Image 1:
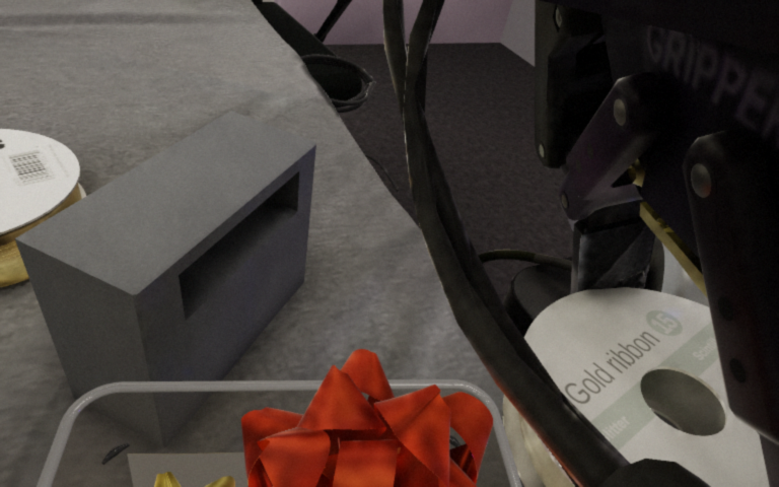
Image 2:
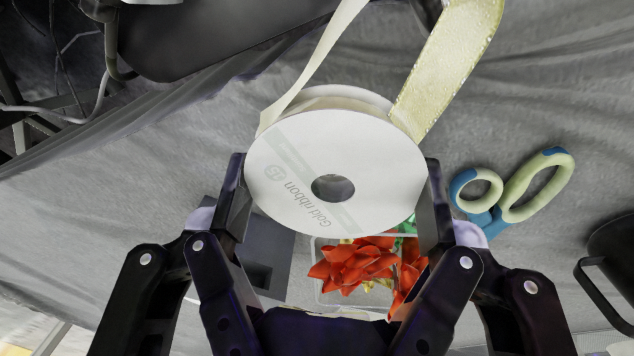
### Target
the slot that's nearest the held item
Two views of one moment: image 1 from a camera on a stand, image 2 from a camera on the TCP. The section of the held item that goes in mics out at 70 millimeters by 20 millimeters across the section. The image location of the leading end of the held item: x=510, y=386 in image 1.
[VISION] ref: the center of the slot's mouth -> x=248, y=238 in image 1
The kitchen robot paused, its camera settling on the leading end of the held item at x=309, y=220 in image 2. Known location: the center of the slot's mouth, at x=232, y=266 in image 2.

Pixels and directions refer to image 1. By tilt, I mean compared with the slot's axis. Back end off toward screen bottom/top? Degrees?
Toward screen top, 11.3°
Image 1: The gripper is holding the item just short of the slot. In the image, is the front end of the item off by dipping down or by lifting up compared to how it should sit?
down
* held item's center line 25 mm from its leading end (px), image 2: x=322, y=195
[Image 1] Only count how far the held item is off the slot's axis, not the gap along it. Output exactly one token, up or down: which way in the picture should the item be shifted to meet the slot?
up
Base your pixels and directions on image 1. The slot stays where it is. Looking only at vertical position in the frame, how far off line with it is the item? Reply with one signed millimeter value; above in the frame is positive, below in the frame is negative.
-10 mm
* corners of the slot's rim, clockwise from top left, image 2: x=195, y=242, x=273, y=268, x=268, y=290, x=183, y=265
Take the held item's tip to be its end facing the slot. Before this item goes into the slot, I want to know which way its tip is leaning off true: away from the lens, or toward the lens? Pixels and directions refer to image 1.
Toward the lens
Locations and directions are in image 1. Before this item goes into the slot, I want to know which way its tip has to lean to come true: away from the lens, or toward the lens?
Away from the lens
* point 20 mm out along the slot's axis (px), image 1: x=297, y=258
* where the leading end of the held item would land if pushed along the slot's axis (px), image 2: x=255, y=288
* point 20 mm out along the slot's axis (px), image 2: x=239, y=255
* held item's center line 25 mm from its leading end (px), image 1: x=603, y=406
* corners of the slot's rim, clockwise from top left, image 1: x=178, y=275, x=300, y=169, x=297, y=211, x=184, y=322
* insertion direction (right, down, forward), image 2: [-0.47, 0.66, 0.58]
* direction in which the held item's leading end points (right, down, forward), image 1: [-0.97, -0.19, 0.11]
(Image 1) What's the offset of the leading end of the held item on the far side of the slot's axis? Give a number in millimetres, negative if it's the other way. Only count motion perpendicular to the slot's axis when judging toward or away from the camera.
-25
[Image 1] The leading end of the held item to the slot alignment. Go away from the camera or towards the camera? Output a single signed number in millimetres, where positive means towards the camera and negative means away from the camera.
-25
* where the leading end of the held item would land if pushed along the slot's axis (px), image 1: x=203, y=250
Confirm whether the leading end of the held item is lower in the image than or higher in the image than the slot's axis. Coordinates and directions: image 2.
lower
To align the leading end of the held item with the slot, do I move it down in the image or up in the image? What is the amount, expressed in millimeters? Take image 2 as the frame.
14 mm up
